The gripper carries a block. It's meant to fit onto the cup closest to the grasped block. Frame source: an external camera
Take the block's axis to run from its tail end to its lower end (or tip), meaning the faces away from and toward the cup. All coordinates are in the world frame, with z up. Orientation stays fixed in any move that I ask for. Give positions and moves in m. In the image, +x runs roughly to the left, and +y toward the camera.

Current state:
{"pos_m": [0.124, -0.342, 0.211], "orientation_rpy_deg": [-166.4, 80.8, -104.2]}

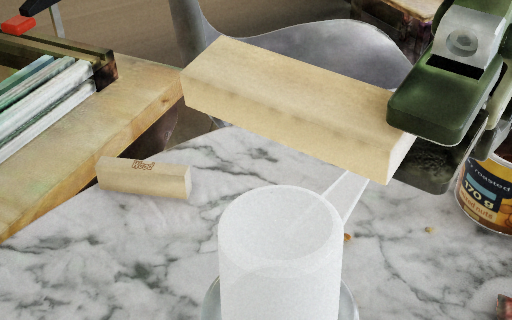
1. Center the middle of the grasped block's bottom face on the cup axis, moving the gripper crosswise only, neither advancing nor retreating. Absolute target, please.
[0.128, -0.329, 0.211]
